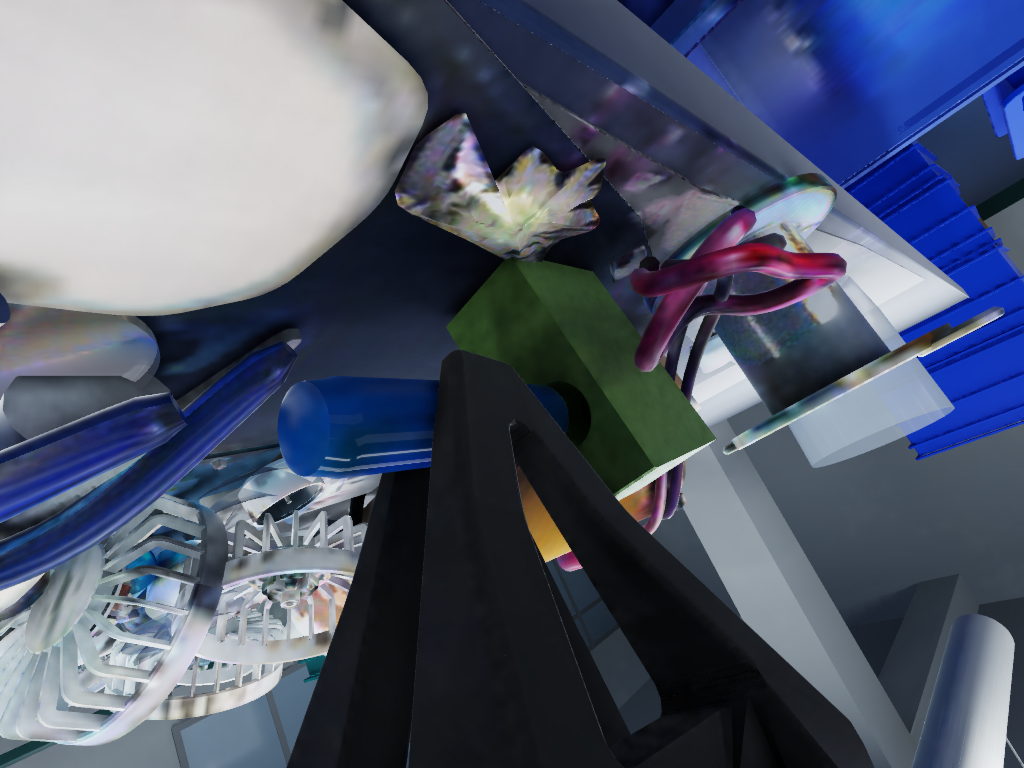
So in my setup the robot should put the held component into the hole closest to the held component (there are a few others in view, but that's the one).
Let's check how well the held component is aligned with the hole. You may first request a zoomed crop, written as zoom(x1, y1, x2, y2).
zoom(360, 260, 670, 570)
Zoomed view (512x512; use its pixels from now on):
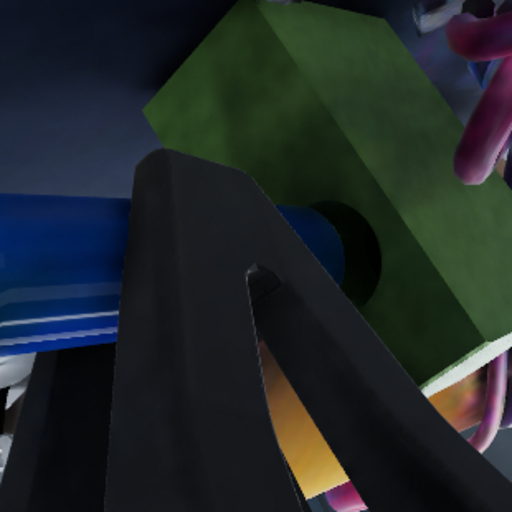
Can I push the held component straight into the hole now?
Not yet. Swing the held component's rear end 4.9° down in the image, pivoting on its leading end. Move the held component 3 mm towards the camera. Then guide it straight in.
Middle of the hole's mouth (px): [329, 258]
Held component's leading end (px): [304, 261]
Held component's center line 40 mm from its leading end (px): [63, 272]
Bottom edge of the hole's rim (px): [341, 317]
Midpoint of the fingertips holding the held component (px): [155, 203]
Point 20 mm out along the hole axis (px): [233, 278]
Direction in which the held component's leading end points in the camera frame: [0.62, 0.02, 0.79]
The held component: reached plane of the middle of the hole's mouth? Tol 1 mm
Yes
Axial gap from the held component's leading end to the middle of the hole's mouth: 1 mm
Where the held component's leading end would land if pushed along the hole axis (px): [307, 260]
